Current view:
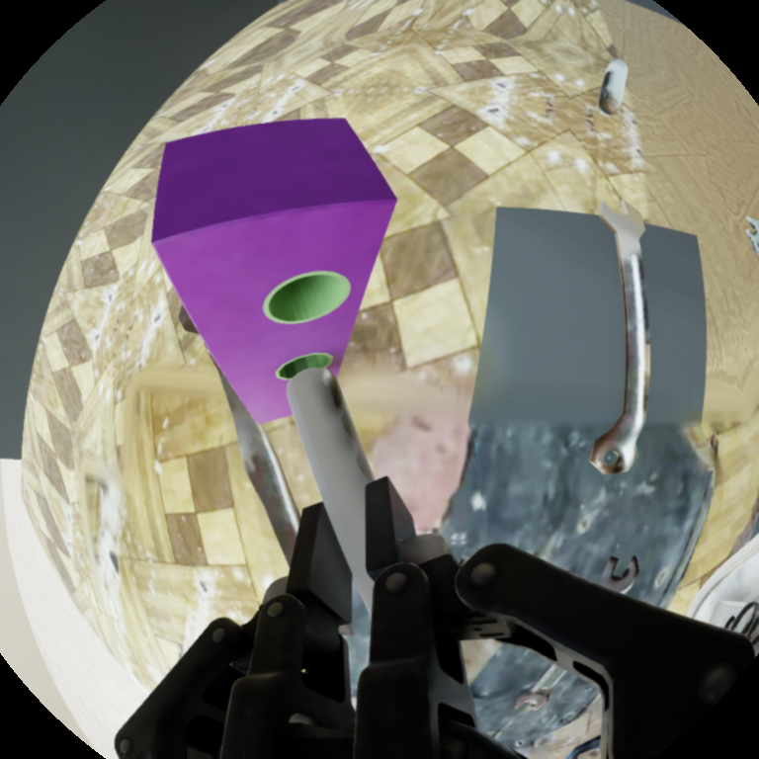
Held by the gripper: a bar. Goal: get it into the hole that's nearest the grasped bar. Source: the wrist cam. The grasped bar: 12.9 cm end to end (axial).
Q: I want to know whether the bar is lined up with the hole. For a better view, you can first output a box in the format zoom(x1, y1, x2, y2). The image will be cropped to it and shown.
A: zoom(210, 330, 440, 560)
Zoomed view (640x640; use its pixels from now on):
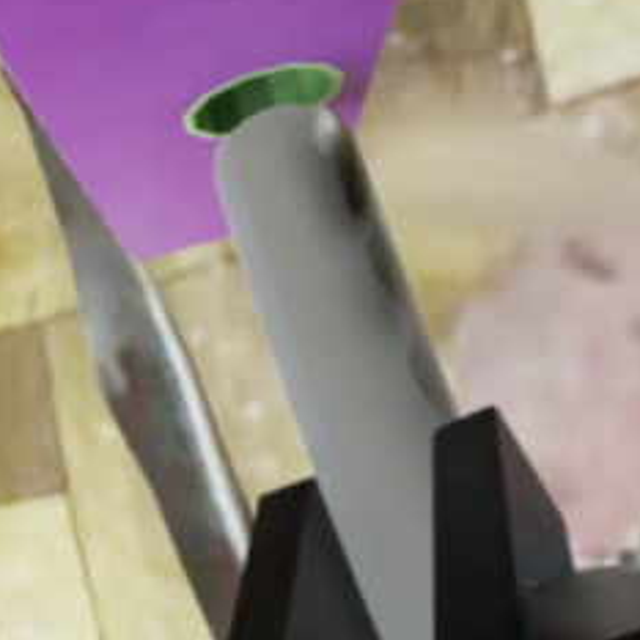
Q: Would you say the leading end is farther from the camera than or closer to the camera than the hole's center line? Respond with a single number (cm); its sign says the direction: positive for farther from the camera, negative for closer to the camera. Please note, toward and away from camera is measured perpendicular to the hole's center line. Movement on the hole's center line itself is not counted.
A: 0.0
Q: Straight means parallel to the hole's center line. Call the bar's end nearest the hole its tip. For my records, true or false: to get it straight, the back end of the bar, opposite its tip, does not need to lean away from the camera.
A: False
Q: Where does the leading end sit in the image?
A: x=270, y=116
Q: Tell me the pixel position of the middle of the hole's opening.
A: x=264, y=102
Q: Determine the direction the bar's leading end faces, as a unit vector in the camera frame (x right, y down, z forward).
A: [-0.36, -0.89, 0.28]
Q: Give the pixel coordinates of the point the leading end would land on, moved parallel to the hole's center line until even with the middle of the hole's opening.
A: x=266, y=101
